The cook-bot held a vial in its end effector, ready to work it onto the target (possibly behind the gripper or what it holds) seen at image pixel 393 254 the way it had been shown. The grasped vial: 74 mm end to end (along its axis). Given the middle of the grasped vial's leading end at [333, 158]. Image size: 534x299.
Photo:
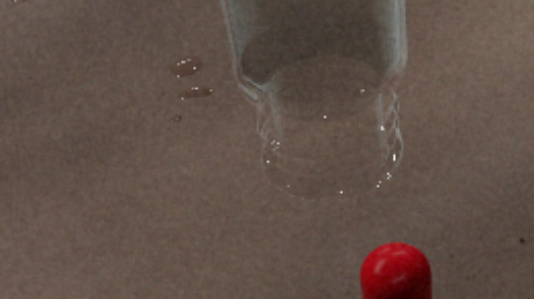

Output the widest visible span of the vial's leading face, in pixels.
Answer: 142
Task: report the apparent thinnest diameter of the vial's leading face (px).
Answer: 87
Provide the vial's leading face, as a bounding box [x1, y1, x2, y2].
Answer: [262, 116, 403, 204]
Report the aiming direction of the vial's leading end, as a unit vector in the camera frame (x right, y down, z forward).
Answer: [0.04, 0.72, 0.70]
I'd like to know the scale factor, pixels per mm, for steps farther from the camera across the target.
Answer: 4.0
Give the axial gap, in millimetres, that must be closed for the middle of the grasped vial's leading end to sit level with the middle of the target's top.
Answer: 16.7 mm
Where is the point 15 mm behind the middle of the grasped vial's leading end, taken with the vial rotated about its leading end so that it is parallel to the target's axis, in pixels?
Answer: [323, 82]
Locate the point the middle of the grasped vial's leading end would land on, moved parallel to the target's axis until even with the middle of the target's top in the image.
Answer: [343, 232]
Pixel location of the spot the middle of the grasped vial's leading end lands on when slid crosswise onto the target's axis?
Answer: [387, 180]
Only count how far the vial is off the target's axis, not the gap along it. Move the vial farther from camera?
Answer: No
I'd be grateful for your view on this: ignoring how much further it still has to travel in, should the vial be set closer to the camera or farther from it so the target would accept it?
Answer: closer
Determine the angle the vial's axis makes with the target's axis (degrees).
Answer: 0
